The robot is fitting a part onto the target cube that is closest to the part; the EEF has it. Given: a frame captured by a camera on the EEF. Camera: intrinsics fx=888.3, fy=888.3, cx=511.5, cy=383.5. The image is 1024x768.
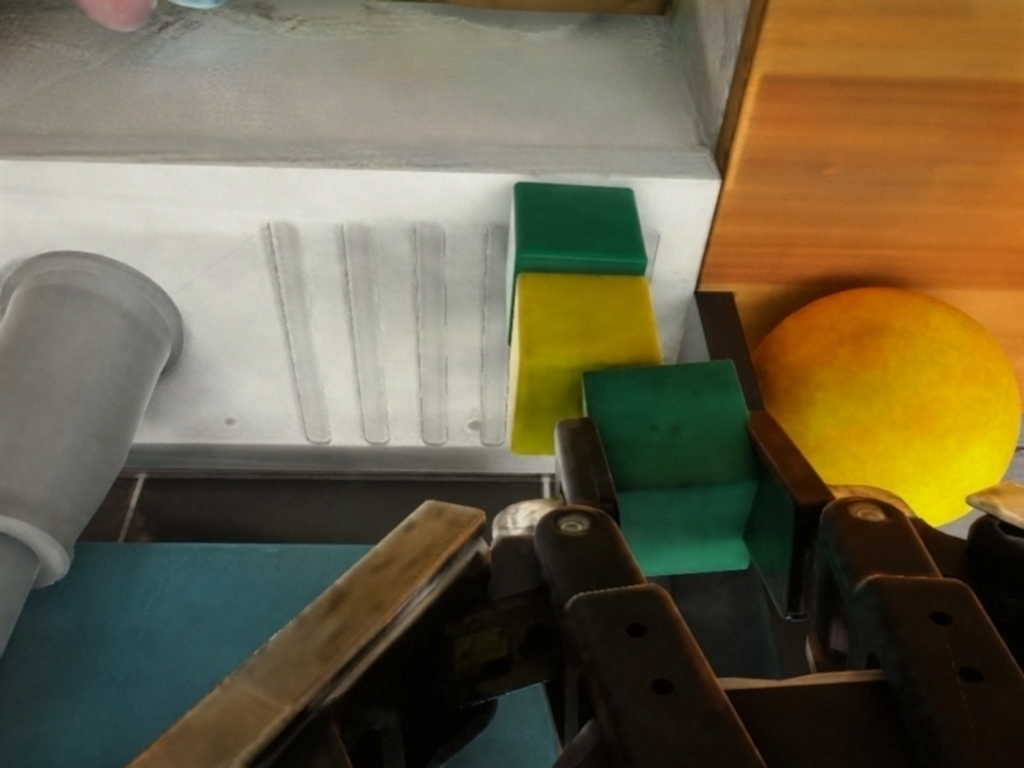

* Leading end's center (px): (654, 413)
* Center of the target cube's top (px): (583, 415)
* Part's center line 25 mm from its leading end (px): (673, 514)
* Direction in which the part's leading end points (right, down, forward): [-0.04, -0.73, 0.68]
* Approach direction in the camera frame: [-0.02, -0.73, 0.68]
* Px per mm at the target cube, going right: 4.8
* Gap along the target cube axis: 3 mm
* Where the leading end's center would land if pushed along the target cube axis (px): (652, 403)
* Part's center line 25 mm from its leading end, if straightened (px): (671, 514)
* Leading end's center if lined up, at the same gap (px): (584, 425)
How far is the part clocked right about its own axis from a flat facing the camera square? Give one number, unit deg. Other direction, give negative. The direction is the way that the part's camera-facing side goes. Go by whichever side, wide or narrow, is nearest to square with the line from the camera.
9
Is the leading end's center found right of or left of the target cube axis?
Right
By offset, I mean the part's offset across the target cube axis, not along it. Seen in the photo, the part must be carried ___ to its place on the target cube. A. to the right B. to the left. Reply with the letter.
B
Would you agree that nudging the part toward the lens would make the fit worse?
Yes
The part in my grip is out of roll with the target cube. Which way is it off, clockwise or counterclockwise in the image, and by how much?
Counterclockwise, by 8°.
